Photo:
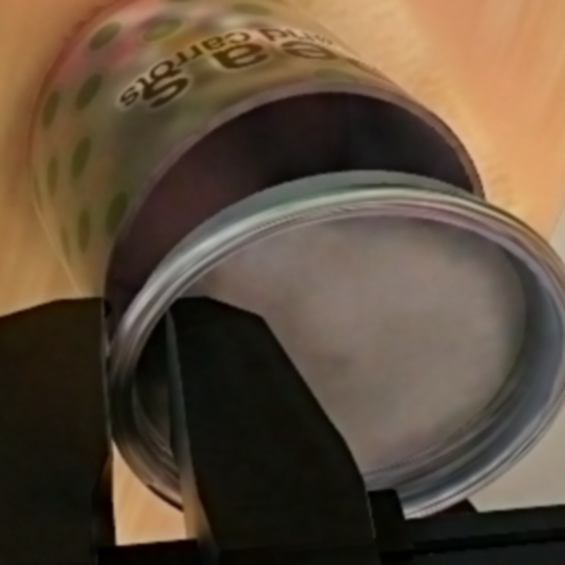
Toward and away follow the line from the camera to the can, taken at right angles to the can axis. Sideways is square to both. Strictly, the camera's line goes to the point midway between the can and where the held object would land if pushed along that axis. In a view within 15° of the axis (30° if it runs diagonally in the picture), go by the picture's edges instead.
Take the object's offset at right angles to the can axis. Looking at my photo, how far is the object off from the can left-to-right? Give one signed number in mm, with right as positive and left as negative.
-1.9 mm
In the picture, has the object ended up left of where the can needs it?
Yes
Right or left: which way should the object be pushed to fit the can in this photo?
It should be pushed to the right.
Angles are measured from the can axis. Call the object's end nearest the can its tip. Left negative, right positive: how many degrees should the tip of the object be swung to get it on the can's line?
-17.0°
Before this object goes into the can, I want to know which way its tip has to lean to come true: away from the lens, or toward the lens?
Away from the lens
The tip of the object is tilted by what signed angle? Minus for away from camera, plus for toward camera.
+3.8°
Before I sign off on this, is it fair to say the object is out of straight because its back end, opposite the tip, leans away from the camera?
Yes
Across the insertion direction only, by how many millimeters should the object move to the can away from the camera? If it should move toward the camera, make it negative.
+3.3 mm
